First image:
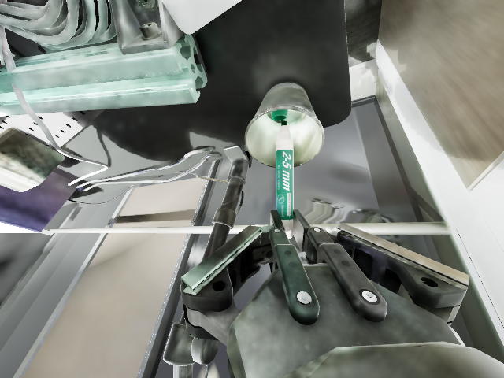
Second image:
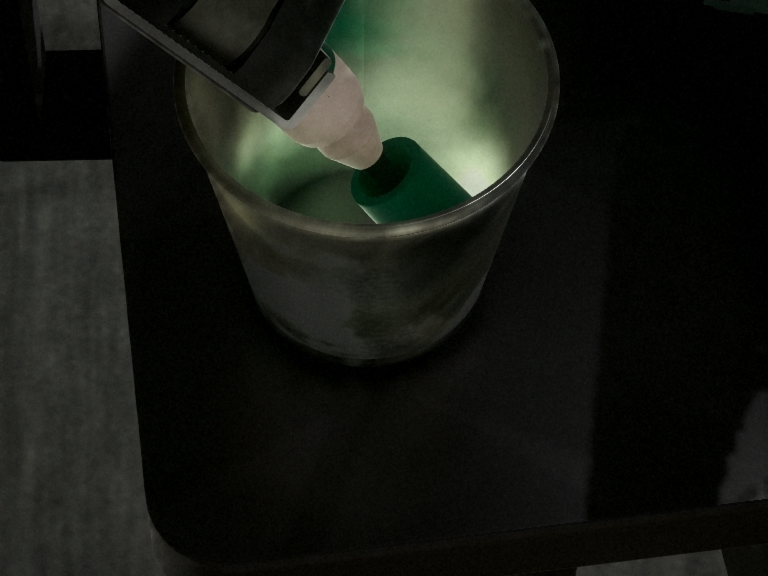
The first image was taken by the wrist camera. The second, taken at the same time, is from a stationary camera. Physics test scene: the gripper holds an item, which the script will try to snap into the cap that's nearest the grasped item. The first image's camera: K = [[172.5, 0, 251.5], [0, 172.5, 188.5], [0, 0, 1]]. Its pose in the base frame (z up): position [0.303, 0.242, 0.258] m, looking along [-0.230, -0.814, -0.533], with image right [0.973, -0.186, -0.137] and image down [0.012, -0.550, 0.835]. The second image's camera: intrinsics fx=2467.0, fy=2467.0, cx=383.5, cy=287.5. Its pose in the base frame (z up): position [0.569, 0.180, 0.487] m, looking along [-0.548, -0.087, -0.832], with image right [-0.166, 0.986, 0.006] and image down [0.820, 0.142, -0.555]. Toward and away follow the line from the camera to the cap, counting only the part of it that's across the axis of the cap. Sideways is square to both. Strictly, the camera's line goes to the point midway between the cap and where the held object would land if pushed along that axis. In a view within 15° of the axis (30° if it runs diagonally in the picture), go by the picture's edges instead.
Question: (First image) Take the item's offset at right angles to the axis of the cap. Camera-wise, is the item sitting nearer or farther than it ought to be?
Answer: nearer
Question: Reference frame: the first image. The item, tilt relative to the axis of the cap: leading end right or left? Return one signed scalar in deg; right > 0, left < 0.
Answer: -1
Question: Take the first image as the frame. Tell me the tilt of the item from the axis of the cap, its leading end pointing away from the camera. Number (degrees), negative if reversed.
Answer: +2
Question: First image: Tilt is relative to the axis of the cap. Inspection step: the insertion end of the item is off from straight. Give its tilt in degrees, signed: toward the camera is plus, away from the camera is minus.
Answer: -2°
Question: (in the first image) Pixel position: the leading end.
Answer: [283, 120]
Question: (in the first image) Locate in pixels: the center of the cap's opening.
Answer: [279, 117]
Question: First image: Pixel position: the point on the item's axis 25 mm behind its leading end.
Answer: [283, 145]
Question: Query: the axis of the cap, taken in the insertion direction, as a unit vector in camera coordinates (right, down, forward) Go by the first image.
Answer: [0.01, -1.00, -0.02]
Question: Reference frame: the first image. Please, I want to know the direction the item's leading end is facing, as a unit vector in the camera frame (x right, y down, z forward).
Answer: [0.00, -1.00, 0.02]
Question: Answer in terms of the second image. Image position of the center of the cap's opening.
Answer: [384, 170]
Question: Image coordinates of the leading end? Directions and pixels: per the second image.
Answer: [385, 171]
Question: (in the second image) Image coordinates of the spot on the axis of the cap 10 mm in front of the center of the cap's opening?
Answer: [355, 140]
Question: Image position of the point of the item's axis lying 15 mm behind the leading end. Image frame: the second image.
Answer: [343, 126]
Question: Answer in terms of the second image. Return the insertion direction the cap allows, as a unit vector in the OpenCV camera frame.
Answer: [0.55, 0.54, 0.64]
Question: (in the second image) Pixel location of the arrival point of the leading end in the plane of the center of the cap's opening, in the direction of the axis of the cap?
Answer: [396, 183]
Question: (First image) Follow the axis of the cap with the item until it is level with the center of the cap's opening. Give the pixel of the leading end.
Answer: [283, 116]
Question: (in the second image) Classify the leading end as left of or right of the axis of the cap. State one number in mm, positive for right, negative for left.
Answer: 0
